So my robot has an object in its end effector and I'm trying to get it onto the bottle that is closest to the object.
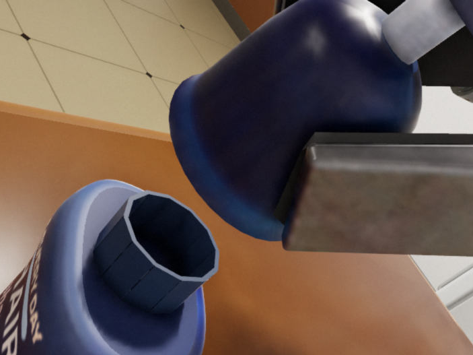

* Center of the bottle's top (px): (174, 234)
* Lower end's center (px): (248, 155)
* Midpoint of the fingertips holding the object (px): (287, 101)
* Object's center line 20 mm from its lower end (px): (314, 105)
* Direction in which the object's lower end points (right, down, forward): [-0.66, 0.36, 0.66]
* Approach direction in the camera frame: [-0.65, 0.57, 0.51]
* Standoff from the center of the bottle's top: 38 mm
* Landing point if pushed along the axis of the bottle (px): (155, 253)
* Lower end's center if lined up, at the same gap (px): (263, 140)
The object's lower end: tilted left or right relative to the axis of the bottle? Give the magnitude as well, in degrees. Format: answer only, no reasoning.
Left, 8°
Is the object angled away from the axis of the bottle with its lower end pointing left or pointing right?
Left
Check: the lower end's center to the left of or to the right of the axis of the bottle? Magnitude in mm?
0 mm
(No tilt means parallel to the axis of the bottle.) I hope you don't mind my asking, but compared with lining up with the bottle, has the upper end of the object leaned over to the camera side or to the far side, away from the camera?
Camera side
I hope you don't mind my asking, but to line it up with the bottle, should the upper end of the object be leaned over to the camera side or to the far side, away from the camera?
Far side
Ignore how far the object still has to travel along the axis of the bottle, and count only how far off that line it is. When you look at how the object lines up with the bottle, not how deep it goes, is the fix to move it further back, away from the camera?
Yes
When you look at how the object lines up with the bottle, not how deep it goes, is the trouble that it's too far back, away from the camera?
No
